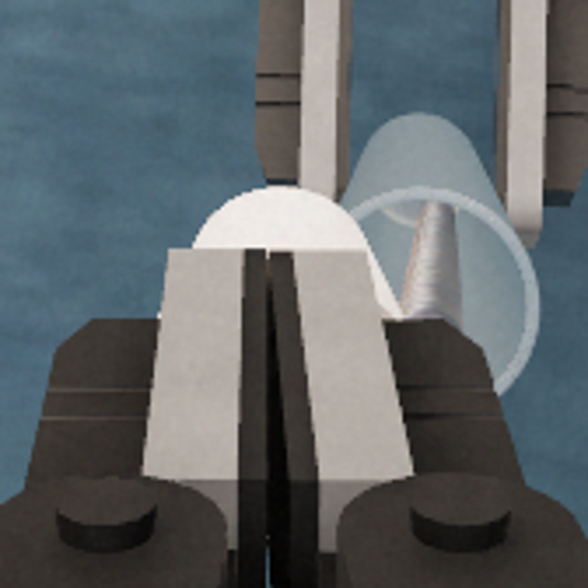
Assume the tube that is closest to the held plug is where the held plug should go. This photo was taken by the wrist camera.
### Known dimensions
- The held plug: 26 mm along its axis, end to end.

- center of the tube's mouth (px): [422, 305]
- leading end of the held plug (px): [281, 273]
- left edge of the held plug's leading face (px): [187, 274]
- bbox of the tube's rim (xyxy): [320, 201, 524, 411]
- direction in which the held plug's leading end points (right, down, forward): [0.02, -0.16, 0.99]
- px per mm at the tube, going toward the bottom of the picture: 11.2
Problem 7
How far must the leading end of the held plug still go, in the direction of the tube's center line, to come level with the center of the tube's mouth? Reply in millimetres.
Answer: Unclear from nearly end-on: about 3 to 24 mm. A side view would help.
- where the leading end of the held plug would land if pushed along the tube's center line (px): [293, 251]
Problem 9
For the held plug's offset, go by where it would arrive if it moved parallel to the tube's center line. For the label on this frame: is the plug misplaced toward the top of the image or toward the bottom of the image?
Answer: Top
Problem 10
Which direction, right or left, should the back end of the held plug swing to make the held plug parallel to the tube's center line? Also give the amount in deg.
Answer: Hard to tell from this view: probably between 26.0° left and 12.0° right. A closer look or another angle would help.
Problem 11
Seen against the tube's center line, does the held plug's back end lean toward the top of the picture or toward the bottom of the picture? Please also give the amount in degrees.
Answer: Unclear from this view: probably between 4.0° down and 43.0° down. I'd look again from closer, or from another side.
